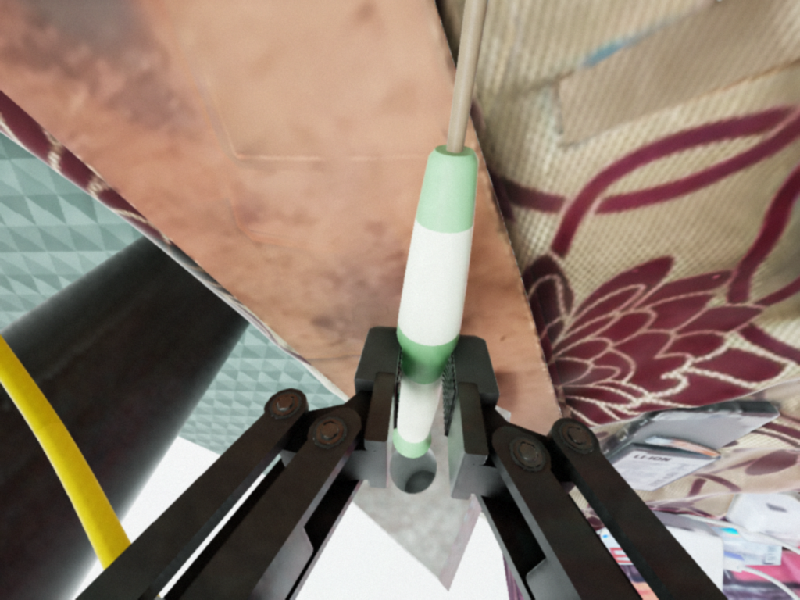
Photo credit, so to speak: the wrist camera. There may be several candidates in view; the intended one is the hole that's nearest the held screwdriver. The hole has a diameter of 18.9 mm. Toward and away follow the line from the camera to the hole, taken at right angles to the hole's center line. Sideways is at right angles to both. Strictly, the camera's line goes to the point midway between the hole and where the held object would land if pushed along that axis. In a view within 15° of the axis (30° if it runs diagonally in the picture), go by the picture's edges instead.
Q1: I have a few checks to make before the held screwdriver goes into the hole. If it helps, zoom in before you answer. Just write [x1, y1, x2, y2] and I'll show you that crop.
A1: [350, 350, 540, 540]
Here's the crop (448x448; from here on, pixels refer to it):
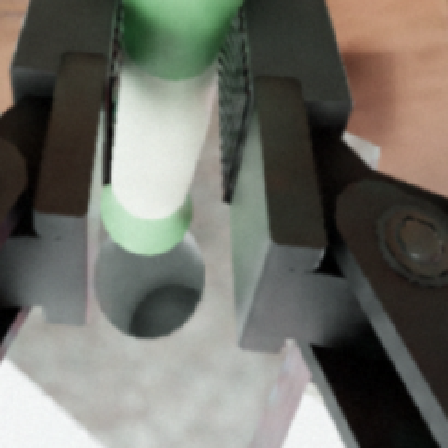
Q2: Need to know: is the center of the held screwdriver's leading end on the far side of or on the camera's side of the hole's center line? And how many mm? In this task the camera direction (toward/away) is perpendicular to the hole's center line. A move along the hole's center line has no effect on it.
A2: 5.1 mm to the far side
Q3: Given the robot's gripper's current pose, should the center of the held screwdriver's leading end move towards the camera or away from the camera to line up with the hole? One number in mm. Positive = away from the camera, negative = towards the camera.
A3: -5.1
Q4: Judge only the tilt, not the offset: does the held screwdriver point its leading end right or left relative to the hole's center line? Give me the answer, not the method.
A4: Left
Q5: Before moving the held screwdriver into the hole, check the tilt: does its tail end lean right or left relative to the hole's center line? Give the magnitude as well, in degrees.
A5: 11° right
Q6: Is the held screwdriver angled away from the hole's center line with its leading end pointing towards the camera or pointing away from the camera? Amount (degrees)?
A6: 7° away
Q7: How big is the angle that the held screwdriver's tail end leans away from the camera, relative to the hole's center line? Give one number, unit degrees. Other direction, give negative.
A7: -7
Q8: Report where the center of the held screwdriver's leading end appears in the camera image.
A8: [145, 210]
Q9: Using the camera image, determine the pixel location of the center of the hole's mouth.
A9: [148, 273]
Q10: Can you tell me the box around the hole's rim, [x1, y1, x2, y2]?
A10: [93, 215, 204, 339]
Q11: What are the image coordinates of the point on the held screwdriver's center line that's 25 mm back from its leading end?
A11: [156, 139]
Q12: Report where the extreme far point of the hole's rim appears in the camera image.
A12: [128, 220]
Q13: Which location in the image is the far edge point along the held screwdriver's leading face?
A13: [129, 168]
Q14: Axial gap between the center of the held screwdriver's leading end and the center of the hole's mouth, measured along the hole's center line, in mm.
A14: 10.2 mm
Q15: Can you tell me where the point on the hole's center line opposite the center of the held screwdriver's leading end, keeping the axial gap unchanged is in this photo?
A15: [138, 249]
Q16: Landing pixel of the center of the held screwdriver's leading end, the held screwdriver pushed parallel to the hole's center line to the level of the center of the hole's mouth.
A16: [154, 235]
